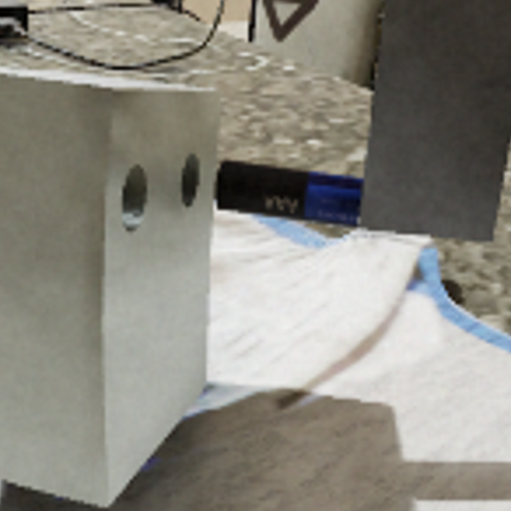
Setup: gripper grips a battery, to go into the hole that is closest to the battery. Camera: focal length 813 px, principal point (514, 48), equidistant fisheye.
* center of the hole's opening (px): (190, 180)
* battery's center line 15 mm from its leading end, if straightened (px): (290, 192)
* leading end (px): (217, 183)
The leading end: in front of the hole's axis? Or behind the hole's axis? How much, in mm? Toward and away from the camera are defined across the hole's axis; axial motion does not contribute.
Hard to tell from this view: somewhere between 6.0 mm in front and 5.0 mm behind. I'd look again from closer, or from another side.
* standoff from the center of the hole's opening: 6.9 mm
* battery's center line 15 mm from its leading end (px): (291, 194)
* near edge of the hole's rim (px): (181, 179)
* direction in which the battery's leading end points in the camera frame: [-0.97, -0.14, -0.18]
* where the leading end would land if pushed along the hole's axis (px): (185, 179)
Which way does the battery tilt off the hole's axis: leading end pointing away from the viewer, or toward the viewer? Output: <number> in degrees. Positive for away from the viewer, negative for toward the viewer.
-7
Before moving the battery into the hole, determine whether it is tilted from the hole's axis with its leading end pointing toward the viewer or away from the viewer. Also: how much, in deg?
7 degrees toward
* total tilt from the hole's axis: 7 degrees
